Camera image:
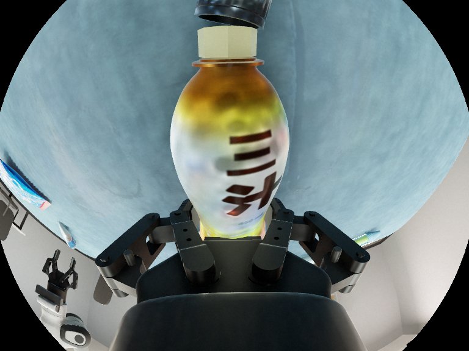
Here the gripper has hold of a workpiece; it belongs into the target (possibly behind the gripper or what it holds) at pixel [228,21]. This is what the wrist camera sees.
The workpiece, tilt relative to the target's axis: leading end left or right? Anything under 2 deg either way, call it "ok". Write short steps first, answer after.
Leading end at [227, 28]
50 mm back along its center line: [229, 125]
If it were straight, that would be at [206, 123]
The difference has a component of 22.2 px right
At about 1.87 px/mm, that's 22.2 / 1.87 = 11.9 mm
Its back end leans asin(11.9 / 50) = 14° that way, so its leading end points left
Answer: Left
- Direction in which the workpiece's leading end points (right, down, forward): [0.00, -0.71, -0.70]
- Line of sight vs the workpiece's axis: 84 deg
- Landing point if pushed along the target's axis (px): [229, 20]
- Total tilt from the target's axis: 14 deg
